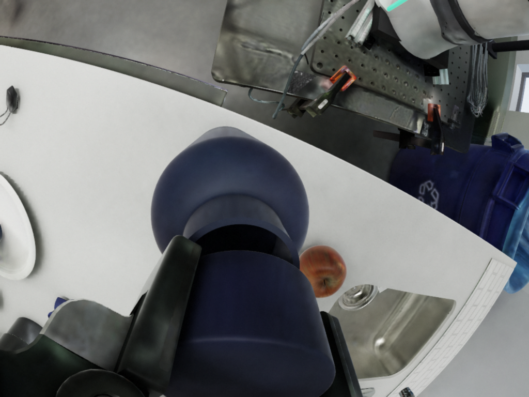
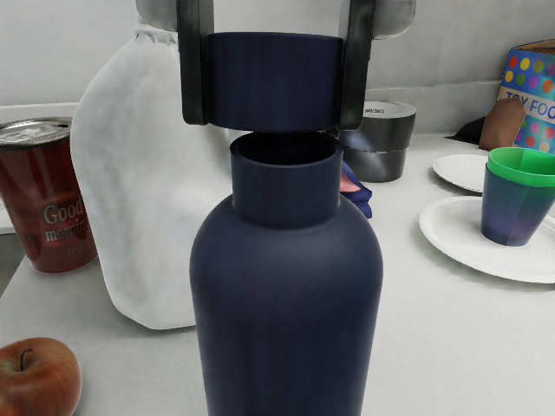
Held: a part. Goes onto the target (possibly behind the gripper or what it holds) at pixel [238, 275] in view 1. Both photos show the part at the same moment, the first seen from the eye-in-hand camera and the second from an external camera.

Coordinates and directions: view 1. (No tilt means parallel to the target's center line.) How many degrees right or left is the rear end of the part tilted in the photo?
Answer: 7° left.

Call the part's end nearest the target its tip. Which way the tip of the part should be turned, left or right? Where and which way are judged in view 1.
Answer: It should be turned to the left.

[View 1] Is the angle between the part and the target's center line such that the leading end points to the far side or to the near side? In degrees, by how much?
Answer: near side, 6°

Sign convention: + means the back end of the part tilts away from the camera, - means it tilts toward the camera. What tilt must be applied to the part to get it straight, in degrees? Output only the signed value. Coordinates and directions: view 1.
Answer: -6

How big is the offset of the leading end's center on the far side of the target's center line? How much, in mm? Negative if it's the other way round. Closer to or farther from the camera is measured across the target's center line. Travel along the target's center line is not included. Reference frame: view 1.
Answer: 7.7
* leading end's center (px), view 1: (240, 307)
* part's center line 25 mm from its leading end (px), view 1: (239, 385)
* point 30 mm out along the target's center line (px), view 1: (252, 358)
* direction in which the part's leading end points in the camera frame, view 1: [-0.05, -0.40, 0.91]
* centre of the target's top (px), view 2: (286, 145)
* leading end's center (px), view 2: (273, 123)
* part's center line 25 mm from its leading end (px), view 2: (275, 41)
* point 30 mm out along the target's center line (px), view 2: (287, 45)
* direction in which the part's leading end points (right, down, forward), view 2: [-0.03, 0.94, 0.34]
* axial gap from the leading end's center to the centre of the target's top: 5.5 mm
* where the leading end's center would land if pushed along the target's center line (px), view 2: (273, 138)
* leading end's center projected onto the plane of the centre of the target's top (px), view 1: (239, 296)
